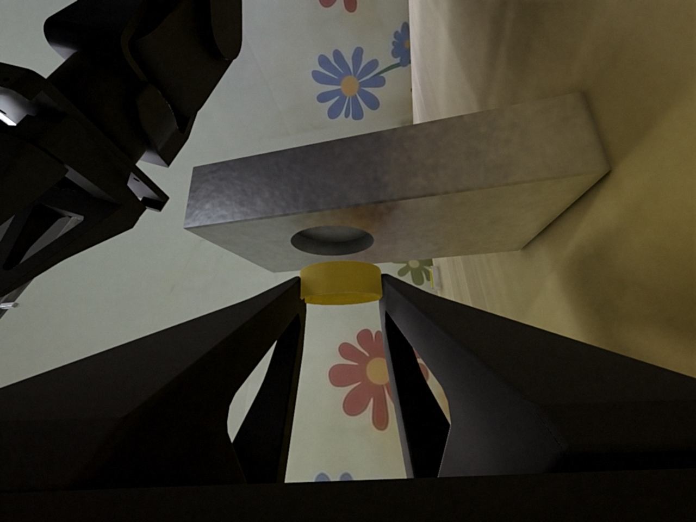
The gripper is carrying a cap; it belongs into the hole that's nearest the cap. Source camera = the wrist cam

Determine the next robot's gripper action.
Move the cap 2.6 mm to the left and 1.8 mm toward the viewer. Then push it straight in.
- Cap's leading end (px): [340, 271]
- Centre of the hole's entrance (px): [332, 242]
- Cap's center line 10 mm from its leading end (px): [341, 298]
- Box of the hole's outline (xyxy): [290, 225, 374, 255]
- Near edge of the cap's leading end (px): [340, 259]
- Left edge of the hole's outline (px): [291, 243]
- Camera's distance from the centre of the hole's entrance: 10.0 cm
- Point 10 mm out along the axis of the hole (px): [332, 269]
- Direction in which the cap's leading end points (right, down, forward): [-0.04, -0.96, 0.29]
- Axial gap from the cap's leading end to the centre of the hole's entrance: 10.3 mm
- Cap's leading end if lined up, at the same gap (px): [332, 269]
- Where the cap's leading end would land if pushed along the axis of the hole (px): [339, 244]
